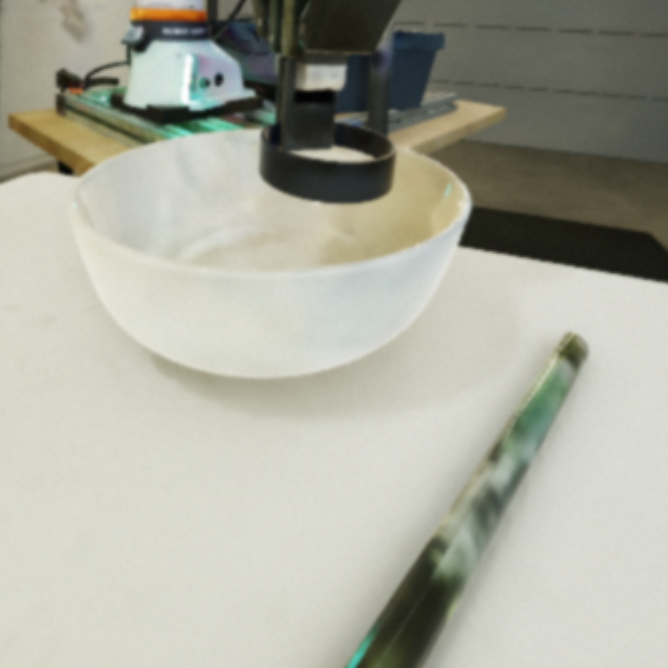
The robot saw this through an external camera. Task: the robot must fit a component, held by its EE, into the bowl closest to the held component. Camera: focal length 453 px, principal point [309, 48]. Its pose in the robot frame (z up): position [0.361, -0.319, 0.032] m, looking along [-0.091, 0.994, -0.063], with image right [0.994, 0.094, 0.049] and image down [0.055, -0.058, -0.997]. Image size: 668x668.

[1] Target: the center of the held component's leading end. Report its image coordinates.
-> [325, 174]
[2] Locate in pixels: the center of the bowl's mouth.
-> [274, 174]
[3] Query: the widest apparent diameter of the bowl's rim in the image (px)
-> 380
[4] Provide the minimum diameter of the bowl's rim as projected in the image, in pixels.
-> 143
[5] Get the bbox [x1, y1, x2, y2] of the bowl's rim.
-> [78, 131, 457, 274]
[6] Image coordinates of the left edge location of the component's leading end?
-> [257, 168]
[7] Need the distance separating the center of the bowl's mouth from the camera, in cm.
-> 17.9 cm
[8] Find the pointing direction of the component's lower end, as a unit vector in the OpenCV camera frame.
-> [-0.10, 0.99, 0.10]
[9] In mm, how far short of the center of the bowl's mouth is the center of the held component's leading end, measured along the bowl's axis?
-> 2.0 mm
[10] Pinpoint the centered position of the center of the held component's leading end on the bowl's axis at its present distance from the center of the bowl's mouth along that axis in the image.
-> [274, 169]
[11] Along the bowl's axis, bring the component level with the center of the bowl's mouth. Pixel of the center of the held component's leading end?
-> [325, 180]
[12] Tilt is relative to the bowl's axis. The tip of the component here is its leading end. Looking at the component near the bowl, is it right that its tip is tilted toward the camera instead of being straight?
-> No
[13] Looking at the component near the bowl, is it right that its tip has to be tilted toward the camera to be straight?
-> Yes
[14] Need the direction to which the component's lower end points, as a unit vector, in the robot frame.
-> [-0.06, 0.04, -1.00]
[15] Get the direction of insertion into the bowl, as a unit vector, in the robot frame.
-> [0.00, 0.00, -1.00]
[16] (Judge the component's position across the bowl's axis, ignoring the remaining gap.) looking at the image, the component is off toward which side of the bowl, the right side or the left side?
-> the right side
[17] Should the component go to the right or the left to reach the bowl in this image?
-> The left
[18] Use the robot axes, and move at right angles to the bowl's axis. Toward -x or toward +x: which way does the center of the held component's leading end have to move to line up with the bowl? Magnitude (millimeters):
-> 19.5 mm -x
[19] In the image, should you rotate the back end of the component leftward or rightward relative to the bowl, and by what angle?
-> Leftward, 3°
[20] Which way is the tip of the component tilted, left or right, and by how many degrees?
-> Left, 3 degrees
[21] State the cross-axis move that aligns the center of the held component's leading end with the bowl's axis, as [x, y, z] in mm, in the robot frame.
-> [-19.5, 1.3, 0.0]
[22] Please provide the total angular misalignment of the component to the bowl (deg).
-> 4
